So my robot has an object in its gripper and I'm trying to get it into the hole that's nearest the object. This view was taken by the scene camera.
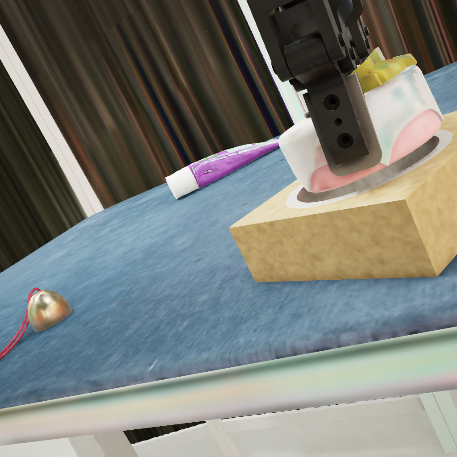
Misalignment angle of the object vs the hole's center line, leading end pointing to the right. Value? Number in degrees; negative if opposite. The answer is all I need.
4
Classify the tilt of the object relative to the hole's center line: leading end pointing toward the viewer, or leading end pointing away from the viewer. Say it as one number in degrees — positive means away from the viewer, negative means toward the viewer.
-2
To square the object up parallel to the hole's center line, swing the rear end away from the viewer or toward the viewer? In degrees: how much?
2° toward
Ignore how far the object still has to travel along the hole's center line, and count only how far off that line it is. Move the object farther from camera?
Yes
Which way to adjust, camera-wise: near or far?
Far.
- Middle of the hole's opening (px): (364, 167)
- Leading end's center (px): (372, 158)
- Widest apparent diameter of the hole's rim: 154 px
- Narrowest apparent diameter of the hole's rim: 33 px
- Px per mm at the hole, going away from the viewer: 0.5
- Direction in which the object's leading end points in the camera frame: [0.49, 0.86, 0.17]
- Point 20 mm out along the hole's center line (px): (348, 130)
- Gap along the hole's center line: 4.2 mm
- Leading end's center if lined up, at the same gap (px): (361, 160)
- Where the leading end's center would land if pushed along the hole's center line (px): (375, 166)
